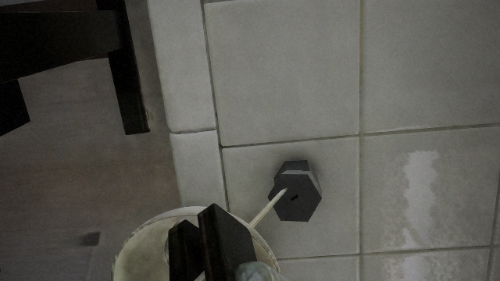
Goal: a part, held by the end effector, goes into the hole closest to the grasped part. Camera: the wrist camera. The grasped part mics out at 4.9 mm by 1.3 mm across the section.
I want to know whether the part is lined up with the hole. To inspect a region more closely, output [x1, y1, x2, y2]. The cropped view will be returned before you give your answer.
[220, 140, 320, 240]
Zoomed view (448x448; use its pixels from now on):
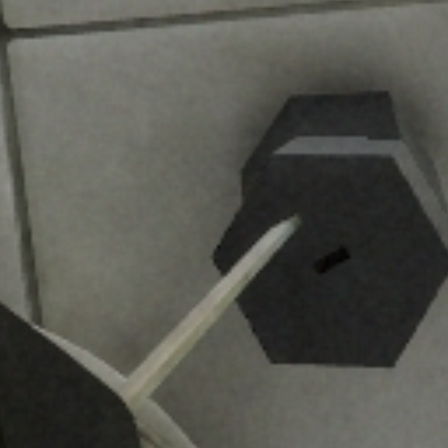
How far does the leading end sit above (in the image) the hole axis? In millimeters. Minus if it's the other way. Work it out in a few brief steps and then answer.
Leading end at (285, 226), hole at (331, 260)
Gap along the axis ≈ 5.0 mm
Pushed straight in, it lands at (288, 222)
Its miss has a component of 37.2 px toward the top of the picture
Scale that way ≈ 6.77 px/mm
Offset = 37.2 / 6.77 = 5.5 mm
So: 5.5
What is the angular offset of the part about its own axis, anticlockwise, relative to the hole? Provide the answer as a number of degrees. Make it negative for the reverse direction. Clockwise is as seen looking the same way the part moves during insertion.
-1
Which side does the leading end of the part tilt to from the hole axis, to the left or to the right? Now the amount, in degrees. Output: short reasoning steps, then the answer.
Leading end at (285, 226)
50 mm back along its center line: (217, 300)
If it were straight, that would be at (244, 272)
The difference has a component of 26.9 px to the left
At about 8.44 px/mm, that's 26.9 / 8.44 = 3.2 mm
Its tail end leans asin(3.2 / 50) = 4° that way, so its leading end points to the right
So: right, 4°
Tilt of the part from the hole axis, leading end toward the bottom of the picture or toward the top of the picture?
up
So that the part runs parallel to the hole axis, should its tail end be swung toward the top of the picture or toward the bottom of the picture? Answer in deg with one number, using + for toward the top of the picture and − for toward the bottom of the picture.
4
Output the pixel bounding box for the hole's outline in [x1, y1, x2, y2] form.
[311, 245, 351, 275]
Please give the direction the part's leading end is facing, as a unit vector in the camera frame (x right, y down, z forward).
[0.25, -0.05, 0.97]
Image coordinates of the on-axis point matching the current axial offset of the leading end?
(328, 265)
